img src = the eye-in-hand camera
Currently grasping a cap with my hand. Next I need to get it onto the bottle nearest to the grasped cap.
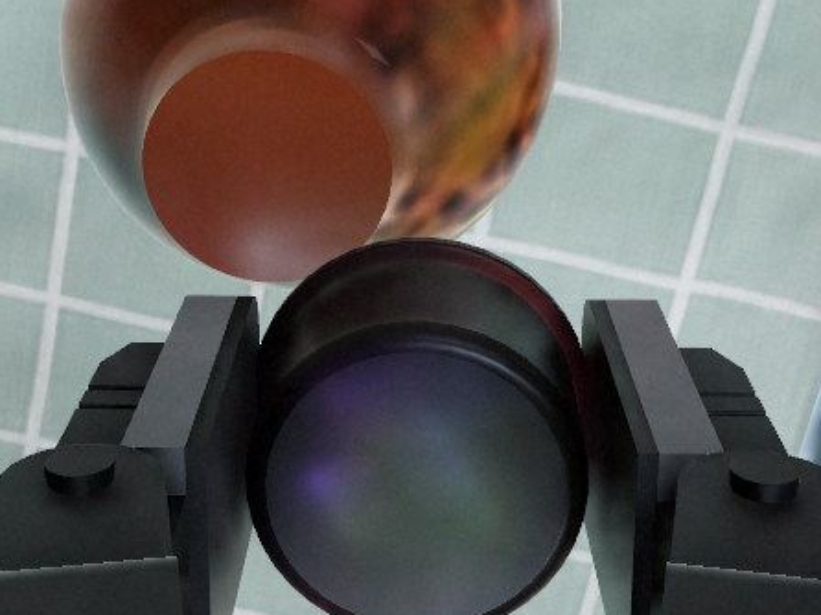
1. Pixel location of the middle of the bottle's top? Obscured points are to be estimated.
(266, 170)

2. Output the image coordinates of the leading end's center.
(420, 395)

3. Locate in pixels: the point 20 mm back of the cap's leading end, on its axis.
(416, 487)

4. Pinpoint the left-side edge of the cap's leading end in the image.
(255, 363)

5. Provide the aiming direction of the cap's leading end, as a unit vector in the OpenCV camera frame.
[0.04, -0.26, 0.96]

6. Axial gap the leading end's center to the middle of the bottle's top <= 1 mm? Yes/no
no

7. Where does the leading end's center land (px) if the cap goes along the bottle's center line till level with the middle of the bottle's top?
(425, 329)

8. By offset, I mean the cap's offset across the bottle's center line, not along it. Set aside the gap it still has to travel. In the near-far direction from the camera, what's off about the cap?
It's too far from the camera.

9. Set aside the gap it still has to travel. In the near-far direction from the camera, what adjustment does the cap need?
Move it nearer the camera.

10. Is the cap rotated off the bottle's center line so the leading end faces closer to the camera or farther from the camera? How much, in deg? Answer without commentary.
farther, 7°
